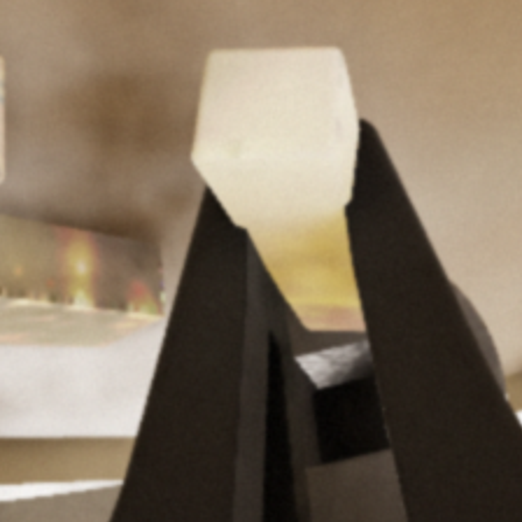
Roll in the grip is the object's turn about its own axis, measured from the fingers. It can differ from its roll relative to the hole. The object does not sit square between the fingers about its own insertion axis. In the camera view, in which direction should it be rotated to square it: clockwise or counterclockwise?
Counterclockwise
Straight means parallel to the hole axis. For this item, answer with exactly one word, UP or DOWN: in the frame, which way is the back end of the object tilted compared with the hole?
UP
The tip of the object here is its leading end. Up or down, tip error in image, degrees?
Down 3°
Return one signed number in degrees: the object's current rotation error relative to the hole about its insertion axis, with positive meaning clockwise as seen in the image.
12
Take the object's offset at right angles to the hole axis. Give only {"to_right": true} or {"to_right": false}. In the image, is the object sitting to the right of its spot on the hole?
{"to_right": true}
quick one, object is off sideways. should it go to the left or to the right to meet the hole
to the left
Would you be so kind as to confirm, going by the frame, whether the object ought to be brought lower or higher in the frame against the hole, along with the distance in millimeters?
Lower, 8.7 mm
